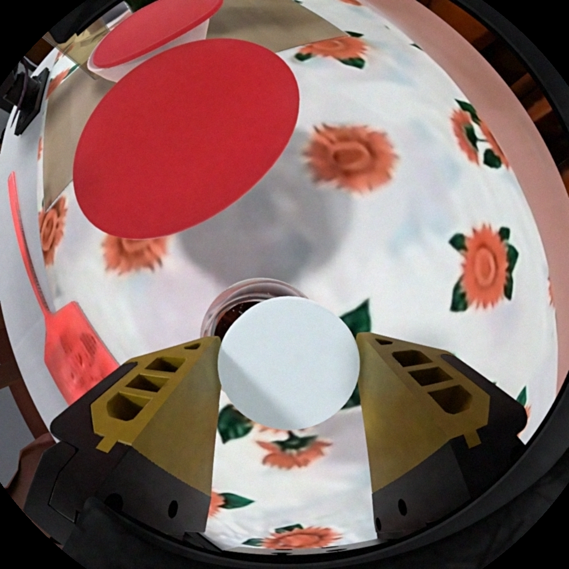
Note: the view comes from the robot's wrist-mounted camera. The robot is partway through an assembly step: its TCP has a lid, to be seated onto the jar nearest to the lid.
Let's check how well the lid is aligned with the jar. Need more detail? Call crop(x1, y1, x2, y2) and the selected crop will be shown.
crop(110, 200, 420, 510)
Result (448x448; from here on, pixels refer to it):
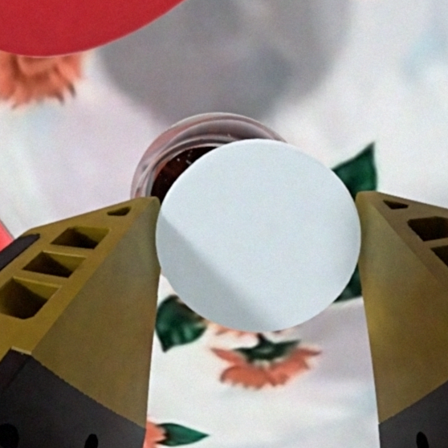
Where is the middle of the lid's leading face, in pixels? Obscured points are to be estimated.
[258, 234]
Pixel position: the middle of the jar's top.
[210, 223]
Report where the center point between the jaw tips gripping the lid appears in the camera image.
[258, 211]
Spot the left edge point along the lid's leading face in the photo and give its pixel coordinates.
[165, 212]
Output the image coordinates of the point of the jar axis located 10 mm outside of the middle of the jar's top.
[205, 234]
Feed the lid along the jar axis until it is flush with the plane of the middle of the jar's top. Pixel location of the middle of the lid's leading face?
[258, 232]
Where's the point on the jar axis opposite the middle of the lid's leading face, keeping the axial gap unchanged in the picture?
[209, 225]
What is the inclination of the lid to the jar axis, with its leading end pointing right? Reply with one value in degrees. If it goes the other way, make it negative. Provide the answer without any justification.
-0.3
